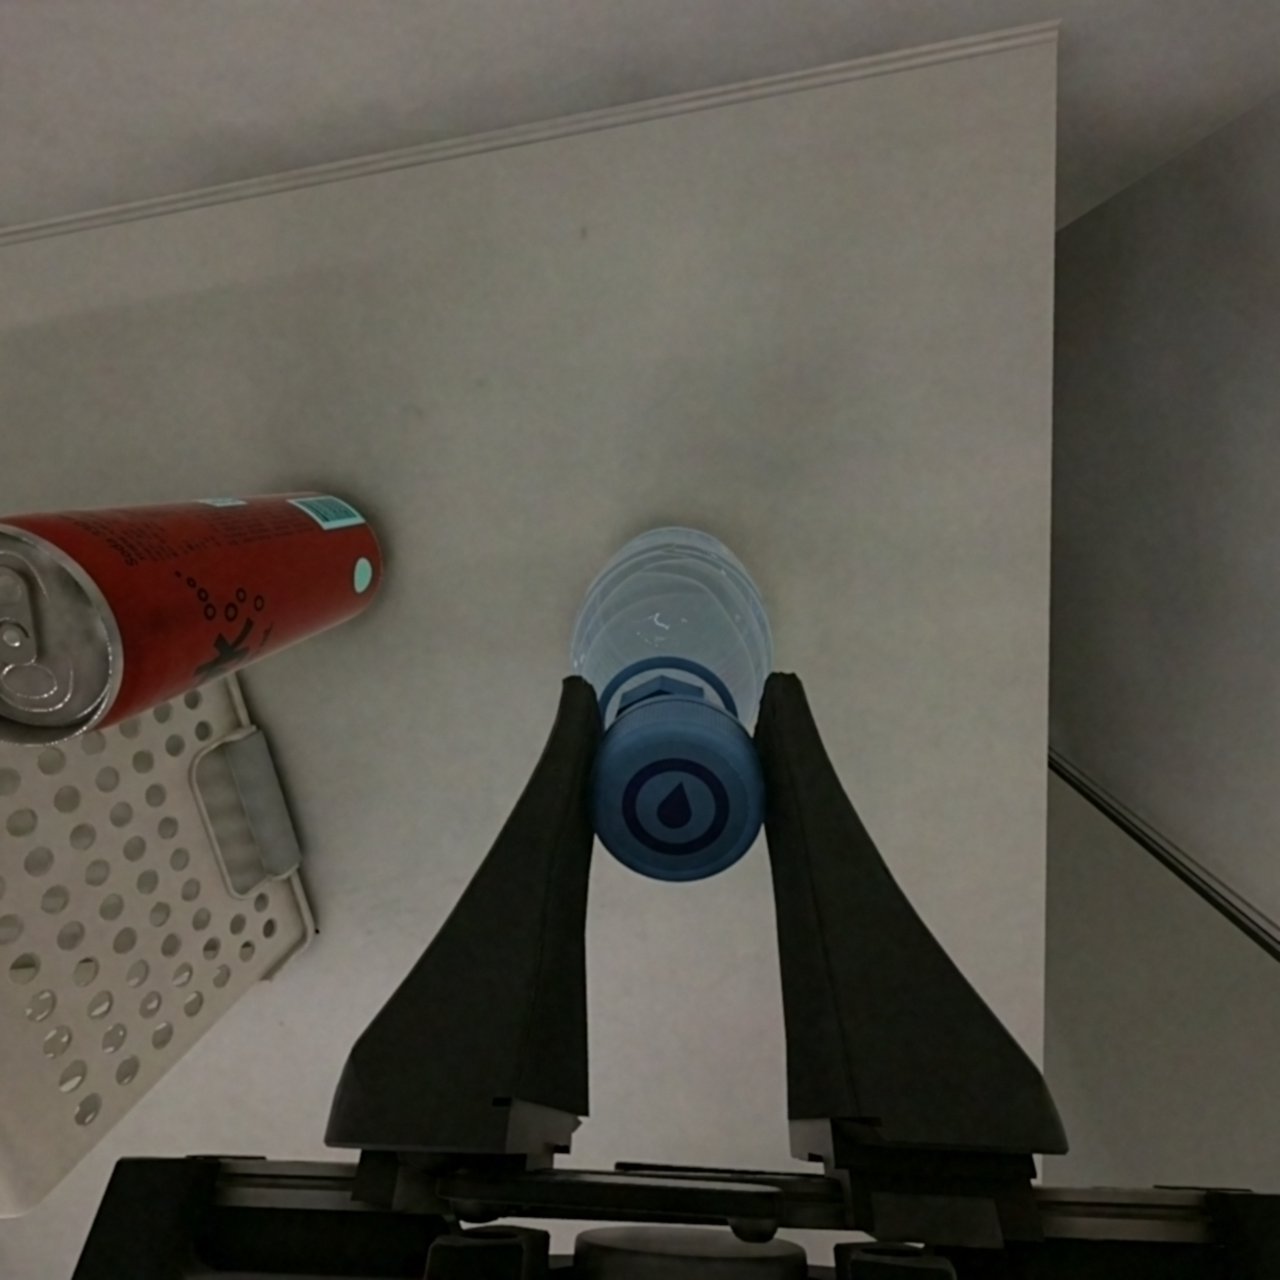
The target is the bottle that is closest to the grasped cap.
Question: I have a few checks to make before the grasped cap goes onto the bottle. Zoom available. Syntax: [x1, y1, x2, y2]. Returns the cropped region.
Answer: [530, 650, 800, 920]
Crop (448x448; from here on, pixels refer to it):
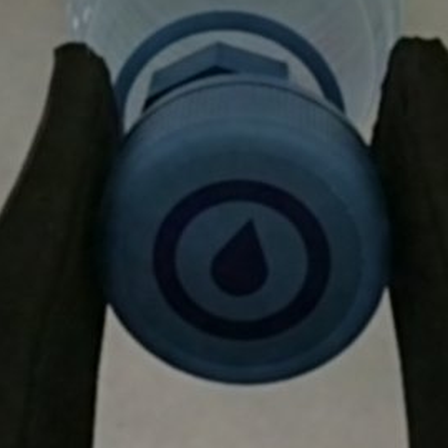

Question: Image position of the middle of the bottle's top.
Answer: (223, 160)

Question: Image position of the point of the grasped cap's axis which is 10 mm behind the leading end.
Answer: (241, 246)

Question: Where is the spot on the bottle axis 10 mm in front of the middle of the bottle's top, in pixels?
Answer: (220, 194)

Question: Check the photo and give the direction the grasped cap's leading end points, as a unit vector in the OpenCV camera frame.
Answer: [0.07, -0.25, 0.96]

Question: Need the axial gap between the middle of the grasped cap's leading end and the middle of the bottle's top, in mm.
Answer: 15.0 mm

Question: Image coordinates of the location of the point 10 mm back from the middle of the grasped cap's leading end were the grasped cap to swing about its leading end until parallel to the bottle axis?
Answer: (241, 246)

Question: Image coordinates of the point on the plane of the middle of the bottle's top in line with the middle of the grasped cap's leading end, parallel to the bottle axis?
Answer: (245, 150)

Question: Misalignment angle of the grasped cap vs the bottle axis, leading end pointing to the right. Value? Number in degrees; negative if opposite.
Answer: 0.0

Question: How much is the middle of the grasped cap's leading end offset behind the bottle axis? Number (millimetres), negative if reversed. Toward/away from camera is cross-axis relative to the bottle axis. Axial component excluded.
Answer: -1.6

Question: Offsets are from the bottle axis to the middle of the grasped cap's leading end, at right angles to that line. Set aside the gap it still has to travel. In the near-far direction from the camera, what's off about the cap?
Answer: It's too near the camera.
